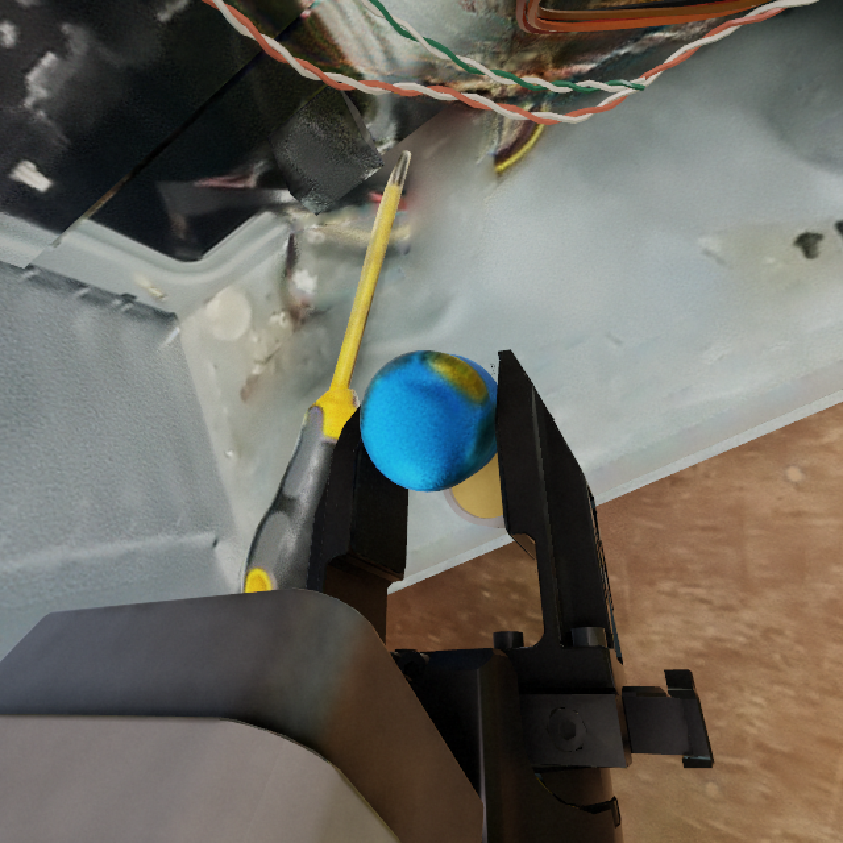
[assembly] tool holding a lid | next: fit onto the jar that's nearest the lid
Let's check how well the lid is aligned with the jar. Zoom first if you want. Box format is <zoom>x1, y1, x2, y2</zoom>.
<zoom>360, 240, 650, 530</zoom>
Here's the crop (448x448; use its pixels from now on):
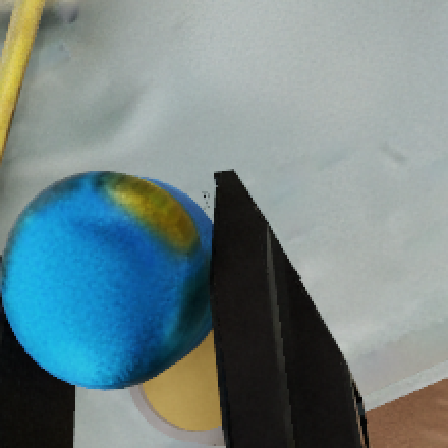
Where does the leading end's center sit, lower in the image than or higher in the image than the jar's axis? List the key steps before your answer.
Leading end at (131, 274), jar at (192, 370)
Gap along the axis ≈ 20.3 mm
Pushed straight on, it lands at (167, 285)
Its miss has a component of 80.8 px toward the top of the picture
Scale that way ≈ 5.18 px/mm
Offset = 80.8 / 5.18 = 15.6 mm
So: higher
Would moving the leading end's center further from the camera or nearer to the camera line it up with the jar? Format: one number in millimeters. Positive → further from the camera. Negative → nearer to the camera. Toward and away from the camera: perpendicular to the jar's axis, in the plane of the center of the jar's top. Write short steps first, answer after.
Leading end at (131, 274), jar at (192, 370)
Gap along the axis ≈ 20.3 mm
Pushed straight on, it lands at (167, 285)
Its miss has a component of 36.5 px further from the camera
Scale that way ≈ 4.99 px/mm
Offset = 36.5 / 4.99 = 7.3 mm
So: -7.3
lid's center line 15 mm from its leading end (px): (101, 280)
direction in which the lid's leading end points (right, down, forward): [0.35, -0.07, 0.94]
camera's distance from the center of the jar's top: 14.9 cm
